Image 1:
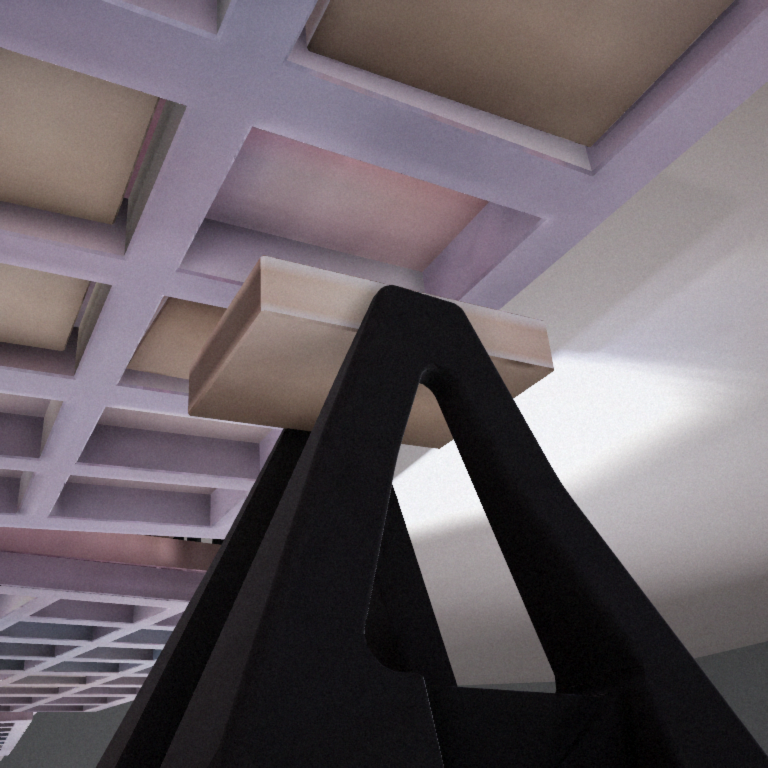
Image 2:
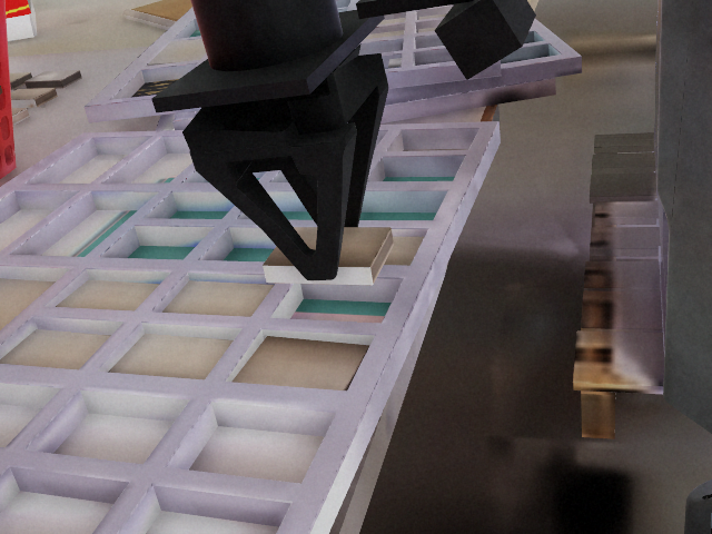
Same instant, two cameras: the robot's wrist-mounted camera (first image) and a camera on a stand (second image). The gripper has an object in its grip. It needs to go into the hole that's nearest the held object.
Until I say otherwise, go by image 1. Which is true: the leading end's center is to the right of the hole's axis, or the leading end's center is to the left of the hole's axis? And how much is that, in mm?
Left, 0.3 mm
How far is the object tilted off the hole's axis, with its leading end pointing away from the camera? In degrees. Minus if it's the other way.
-1
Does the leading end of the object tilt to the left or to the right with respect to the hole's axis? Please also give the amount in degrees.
Right, 1 degree
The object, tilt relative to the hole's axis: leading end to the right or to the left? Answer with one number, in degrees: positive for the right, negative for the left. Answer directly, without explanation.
1
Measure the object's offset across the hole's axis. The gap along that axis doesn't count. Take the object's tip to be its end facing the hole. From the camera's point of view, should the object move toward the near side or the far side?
Toward the near side.
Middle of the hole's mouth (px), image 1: (357, 244)
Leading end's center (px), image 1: (364, 343)
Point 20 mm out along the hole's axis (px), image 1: (365, 337)
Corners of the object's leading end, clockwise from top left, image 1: (261, 252), (546, 319), (435, 405), (188, 365)
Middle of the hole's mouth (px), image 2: (337, 297)
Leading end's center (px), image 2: (331, 263)
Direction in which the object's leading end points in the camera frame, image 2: [0.15, 0.86, 0.48]
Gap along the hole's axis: 20.1 mm
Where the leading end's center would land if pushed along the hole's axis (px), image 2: (337, 300)
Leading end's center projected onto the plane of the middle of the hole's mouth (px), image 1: (356, 251)
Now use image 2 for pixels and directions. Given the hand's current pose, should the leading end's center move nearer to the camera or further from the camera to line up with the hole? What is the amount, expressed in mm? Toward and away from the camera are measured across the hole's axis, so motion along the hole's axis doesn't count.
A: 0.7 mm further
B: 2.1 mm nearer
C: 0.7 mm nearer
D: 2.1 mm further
D
